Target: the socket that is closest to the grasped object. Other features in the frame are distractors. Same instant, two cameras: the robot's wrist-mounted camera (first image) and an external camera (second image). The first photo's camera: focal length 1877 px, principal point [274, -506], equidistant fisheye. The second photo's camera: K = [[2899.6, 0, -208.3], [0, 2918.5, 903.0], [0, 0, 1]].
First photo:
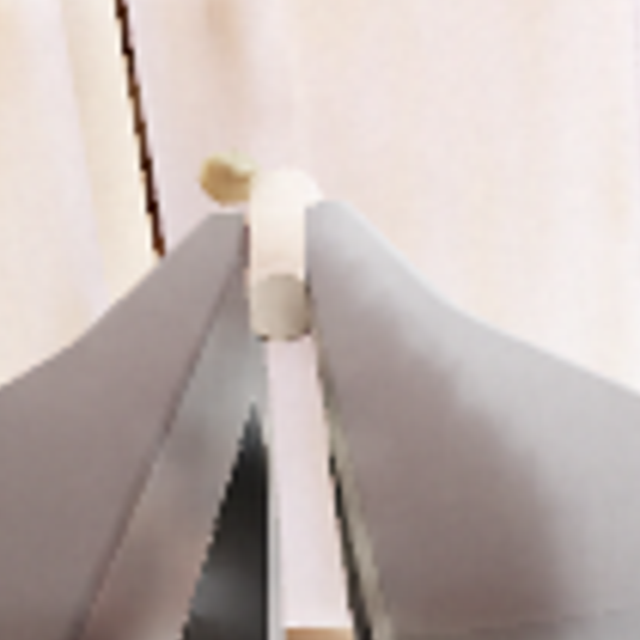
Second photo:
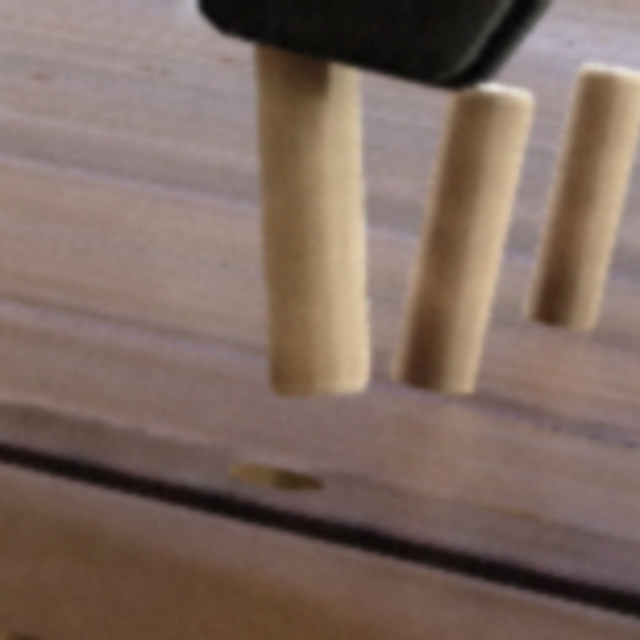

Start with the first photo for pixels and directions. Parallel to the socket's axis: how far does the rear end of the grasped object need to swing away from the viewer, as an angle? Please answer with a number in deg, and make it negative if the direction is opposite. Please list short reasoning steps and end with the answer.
Leading end at [286, 199]
30 mm back along its center line: [280, 306]
If it were straight, that would be at [259, 416]
The difference has a component of 102.0 px toward the viewer
At about 12.34 px/mm, that's 102.0 / 12.34 = 8.3 mm
Its rear end leans asin(8.3 / 30) = 16° that way, so its leading end points away from the viewer
Final answer: 16
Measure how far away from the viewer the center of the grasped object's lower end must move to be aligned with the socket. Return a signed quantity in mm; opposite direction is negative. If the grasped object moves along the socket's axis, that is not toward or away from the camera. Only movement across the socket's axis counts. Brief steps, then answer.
The first photo: leading end at [286, 199], socket at [230, 177]
The second photo: leading end at [319, 394], socket at [275, 477]
Let g be the gap along the axis, d the offset away from the first photo's camera, and s the offset to the right in the first photo
s ≈ 4.7 mm
In the first photo it looks 1.0 mm out along the axis: 0.49 g + 0.87 d - 0.03 s = 1.0
In the second photo it looks 4.9 mm out along the axis: 0.98 g - 0.1 d + 0.17 s = 4.9
Solving: g = 4.1 mm, d = -1.0 mm
Final answer: 1.0
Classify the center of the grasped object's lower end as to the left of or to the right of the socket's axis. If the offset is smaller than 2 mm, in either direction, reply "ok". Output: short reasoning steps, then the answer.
Leading end at [286, 199], socket at [230, 177]
Gap along the axis ≈ 4.1 mm
Pushed straight in, it lands at [288, 175]
Its miss has a component of 57.1 px to the right
Scale that way ≈ 12.26 px/mm
Offset = 57.1 / 12.26 = 4.7 mm
Final answer: Right
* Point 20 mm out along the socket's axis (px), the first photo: [207, 306]
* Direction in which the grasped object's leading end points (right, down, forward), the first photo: [0.02, 0.14, 0.99]
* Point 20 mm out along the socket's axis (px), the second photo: [348, 105]
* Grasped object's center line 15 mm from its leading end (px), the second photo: [308, 117]
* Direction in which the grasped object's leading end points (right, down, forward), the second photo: [0.07, 0.98, 0.18]
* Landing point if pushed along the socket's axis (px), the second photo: [305, 465]
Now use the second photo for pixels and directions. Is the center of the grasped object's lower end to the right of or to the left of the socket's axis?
Right
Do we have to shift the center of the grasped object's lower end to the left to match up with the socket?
Yes
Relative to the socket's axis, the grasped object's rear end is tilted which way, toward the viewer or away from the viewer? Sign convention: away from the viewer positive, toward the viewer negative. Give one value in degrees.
9
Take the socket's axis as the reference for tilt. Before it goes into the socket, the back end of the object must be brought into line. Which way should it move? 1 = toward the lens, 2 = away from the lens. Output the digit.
1
